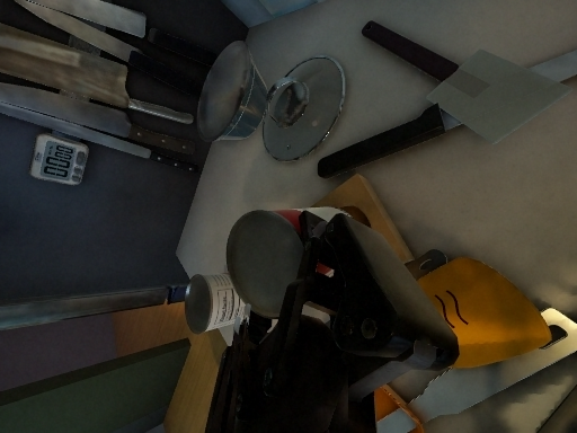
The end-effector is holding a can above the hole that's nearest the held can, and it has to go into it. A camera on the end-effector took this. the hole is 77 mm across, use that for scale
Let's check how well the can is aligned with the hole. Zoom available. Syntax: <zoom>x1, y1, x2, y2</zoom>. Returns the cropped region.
<zoom>180, 150, 400, 370</zoom>
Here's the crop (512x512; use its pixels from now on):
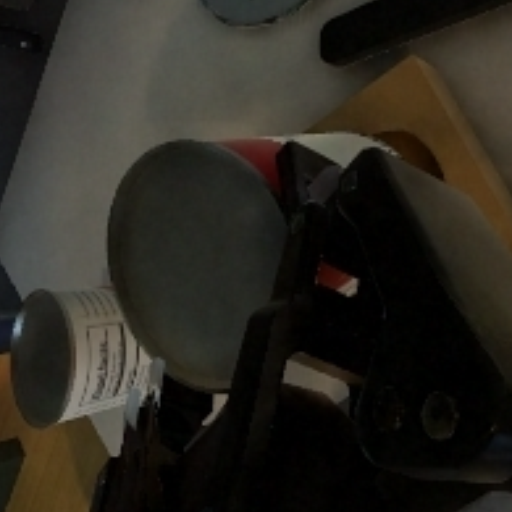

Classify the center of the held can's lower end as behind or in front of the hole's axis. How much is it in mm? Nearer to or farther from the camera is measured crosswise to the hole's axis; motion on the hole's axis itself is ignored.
5.5 mm behind

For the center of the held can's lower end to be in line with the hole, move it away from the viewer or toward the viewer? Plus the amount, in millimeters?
5.5 mm toward

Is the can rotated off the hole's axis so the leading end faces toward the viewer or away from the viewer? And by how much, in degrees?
8 deg away

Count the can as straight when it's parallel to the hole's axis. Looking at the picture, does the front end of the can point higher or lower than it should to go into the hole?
higher

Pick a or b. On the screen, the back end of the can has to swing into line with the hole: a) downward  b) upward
b

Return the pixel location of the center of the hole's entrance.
(369,199)

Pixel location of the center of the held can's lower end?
(344,208)

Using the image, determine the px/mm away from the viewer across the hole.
1.8

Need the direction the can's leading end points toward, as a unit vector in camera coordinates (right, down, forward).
[0.57, -0.07, 0.82]

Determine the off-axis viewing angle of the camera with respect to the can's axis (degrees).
26

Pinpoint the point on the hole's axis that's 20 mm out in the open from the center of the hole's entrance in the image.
(348,197)

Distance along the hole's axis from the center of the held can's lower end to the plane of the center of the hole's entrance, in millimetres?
Unclear from this far: probably 0 to 22 mm. A closer look would settle it.

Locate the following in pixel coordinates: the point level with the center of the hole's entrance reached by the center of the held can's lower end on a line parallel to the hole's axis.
(358,210)
